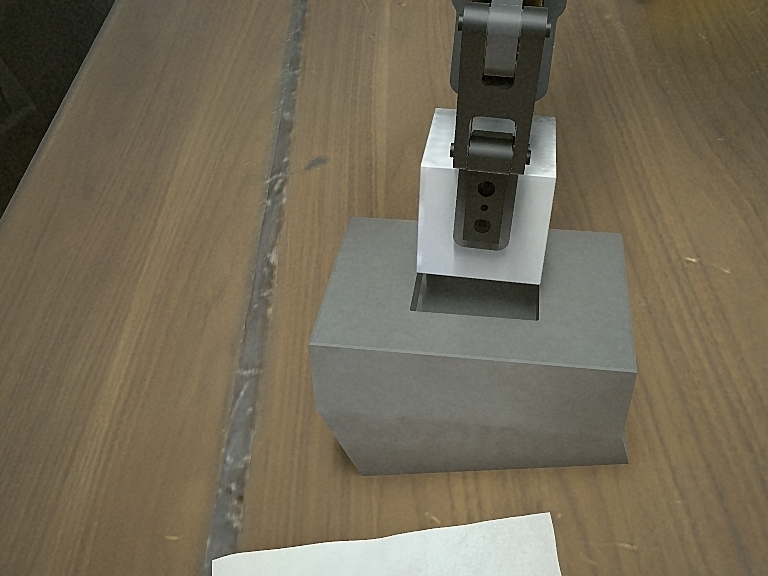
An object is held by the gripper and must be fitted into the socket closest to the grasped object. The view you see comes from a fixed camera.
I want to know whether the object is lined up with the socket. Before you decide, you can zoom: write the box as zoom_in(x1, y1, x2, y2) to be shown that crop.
zoom_in(320, 130, 570, 380)
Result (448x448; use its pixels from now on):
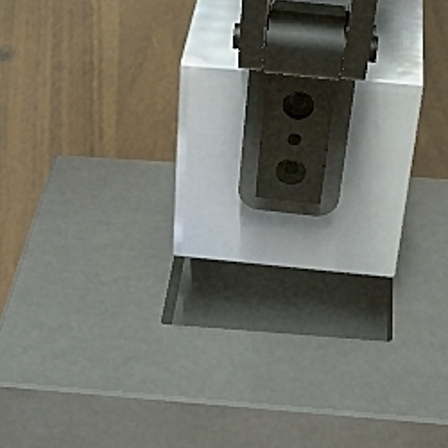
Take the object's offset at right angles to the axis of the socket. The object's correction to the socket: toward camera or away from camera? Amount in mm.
Toward camera, 11.0 mm.
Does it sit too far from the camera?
Yes.
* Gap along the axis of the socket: 8.2 mm
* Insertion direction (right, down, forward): [0.03, 0.77, 0.64]
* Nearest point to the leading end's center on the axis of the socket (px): [284, 231]
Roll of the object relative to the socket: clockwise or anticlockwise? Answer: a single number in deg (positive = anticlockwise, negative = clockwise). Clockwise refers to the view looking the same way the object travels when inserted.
0
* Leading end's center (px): [289, 204]
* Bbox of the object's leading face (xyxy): [172, 139, 396, 279]
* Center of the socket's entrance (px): [283, 258]
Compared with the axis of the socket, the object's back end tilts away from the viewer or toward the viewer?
Away
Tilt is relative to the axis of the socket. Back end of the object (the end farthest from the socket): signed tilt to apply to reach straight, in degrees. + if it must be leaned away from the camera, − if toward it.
-3°
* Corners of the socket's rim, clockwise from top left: [188, 184], [394, 198], [392, 342], [160, 324]
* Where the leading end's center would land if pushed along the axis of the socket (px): [288, 230]
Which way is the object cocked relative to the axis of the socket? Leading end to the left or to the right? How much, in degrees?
Left, 2 degrees
